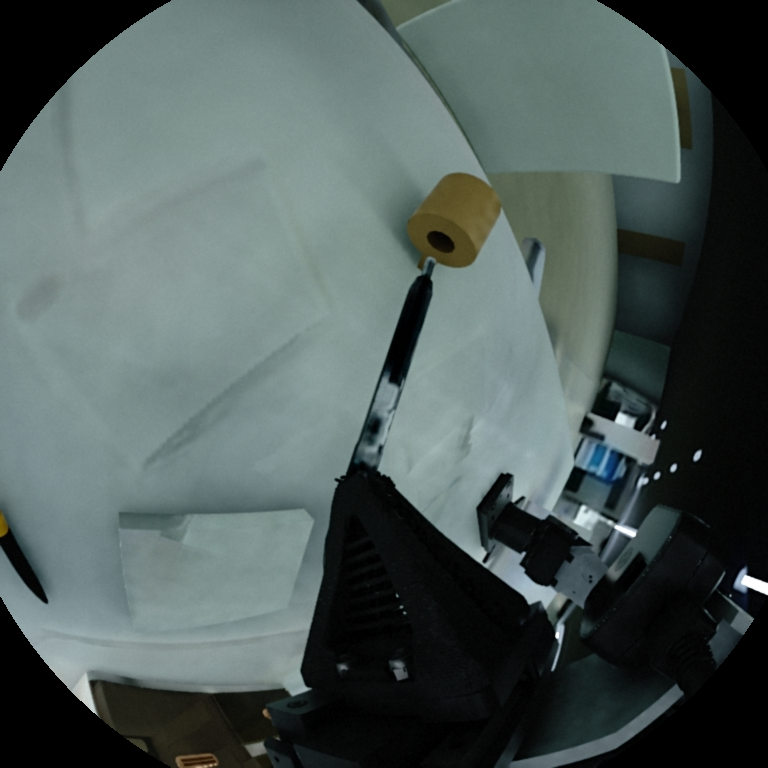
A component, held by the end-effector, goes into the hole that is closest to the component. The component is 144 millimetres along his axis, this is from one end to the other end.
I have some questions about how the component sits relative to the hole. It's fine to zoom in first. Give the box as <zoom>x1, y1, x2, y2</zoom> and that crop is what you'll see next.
<zoom>340, 200, 460, 320</zoom>
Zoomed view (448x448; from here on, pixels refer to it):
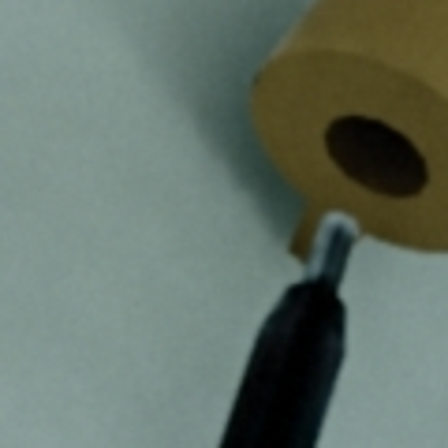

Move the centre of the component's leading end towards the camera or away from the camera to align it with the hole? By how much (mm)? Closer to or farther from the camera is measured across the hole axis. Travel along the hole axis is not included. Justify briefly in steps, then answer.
Leading end at (339, 224), hole at (375, 157)
Gap along the axis ≈ 10.4 mm
Pushed straight in, it lands at (376, 167)
Its miss has a component of 7.4 px away from the camera
Scale that way ≈ 4.59 px/mm
Offset = 7.4 / 4.59 = 1.6 mm
Answer: 1.6 mm towards

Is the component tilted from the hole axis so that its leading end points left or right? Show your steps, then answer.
Leading end at (339, 224)
20 mm back along its center line: (295, 362)
If it were straight, that would be at (260, 347)
The difference has a component of 36.9 px right
At about 8.81 px/mm, that's 36.9 / 8.81 = 4.2 mm
Its rear end leans asin(4.2 / 20) = 12° that way, so its leading end points left
Answer: Left

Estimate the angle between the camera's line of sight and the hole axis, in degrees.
54

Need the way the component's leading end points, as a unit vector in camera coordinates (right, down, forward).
[0.31, -0.94, 0.15]

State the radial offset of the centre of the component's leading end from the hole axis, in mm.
1.8
